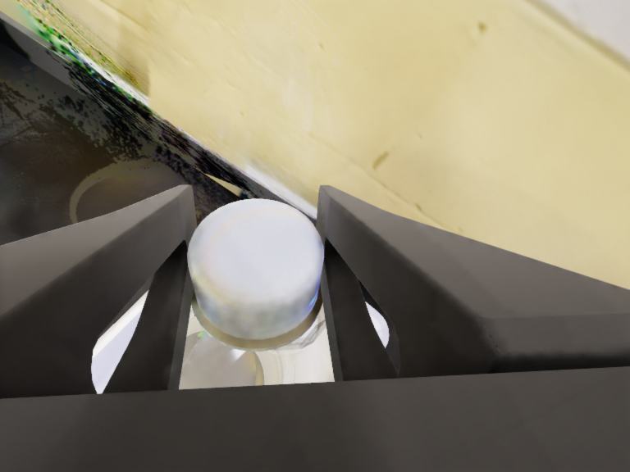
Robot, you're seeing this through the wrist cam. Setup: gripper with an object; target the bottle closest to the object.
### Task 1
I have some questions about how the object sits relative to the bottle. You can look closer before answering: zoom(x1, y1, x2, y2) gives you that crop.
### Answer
zoom(60, 172, 360, 472)
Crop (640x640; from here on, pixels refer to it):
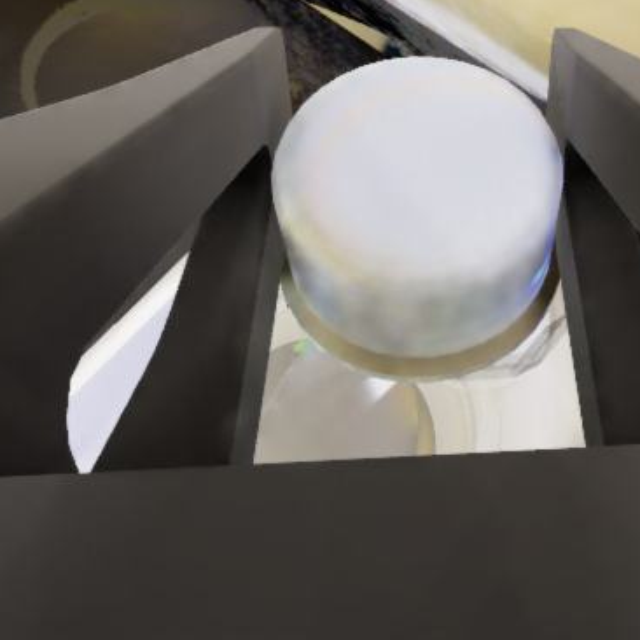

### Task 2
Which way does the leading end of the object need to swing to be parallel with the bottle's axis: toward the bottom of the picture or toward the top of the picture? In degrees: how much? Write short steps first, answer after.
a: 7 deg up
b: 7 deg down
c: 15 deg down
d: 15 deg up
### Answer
Leading end at (422, 251)
10 mm back along its center line: (421, 202)
If it were straight, that would be at (440, 225)
The difference has a component of 22.8 px toward the top of the picture
At about 8.79 px/mm, that's 22.8 / 8.79 = 2.6 mm
Its rear end leans asin(2.6 / 10) = 15° that way, so its leading end points toward the bottom of the picture
=> d

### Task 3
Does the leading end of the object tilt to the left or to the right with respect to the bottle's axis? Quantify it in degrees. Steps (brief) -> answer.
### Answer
Leading end at (422, 251)
10 mm back along its center line: (421, 202)
If it were straight, that would be at (440, 225)
The difference has a component of 19.7 px to the left
At about 9.19 px/mm, that's 19.7 / 9.19 = 2.1 mm
Its rear end leans asin(2.1 / 10) = 12° that way, so its leading end points to the right
=> right, 12 deg

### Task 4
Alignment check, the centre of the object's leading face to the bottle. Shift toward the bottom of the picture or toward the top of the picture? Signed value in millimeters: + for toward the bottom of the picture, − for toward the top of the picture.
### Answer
-4.8

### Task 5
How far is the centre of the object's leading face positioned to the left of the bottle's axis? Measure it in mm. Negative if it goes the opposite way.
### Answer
17.7

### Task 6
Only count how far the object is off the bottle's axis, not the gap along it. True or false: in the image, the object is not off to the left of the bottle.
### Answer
False

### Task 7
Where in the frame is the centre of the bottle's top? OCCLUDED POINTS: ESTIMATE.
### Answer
(503, 284)

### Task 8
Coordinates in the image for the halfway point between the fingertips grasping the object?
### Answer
(420, 78)

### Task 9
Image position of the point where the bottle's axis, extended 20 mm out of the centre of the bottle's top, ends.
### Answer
(543, 247)

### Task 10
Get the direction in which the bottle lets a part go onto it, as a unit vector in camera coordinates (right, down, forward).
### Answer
[-0.30, 0.39, 0.87]

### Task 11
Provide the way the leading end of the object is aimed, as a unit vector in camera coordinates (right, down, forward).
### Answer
[-0.08, 0.63, 0.77]

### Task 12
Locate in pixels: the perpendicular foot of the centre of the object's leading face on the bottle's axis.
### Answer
(565, 226)

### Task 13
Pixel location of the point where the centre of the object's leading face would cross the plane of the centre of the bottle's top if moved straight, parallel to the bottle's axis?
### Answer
(384, 307)
